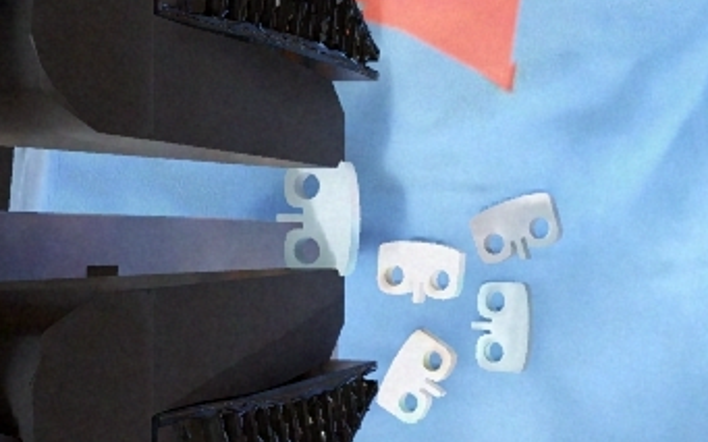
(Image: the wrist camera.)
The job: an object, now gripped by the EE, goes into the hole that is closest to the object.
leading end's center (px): (281, 217)
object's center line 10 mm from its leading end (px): (341, 218)
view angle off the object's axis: 62.8 deg
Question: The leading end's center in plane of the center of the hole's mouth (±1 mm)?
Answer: no
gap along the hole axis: 24.9 mm
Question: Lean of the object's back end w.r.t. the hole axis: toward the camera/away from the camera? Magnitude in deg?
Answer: away, 6.3 deg
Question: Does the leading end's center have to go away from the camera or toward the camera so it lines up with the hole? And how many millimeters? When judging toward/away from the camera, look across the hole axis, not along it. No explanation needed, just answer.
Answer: toward, 8.5 mm
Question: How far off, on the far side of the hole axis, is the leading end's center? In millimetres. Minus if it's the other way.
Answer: 8.5
